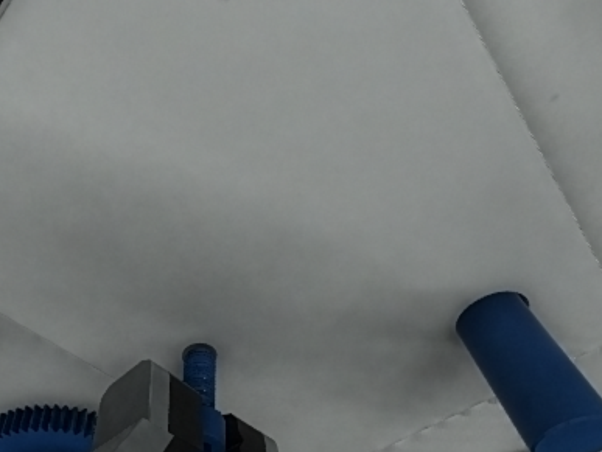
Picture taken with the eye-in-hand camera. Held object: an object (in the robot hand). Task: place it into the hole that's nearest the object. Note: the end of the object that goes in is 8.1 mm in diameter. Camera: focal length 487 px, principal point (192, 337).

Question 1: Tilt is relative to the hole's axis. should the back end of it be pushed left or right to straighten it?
right
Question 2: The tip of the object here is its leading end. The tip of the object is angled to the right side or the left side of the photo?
It is angled to the right side.
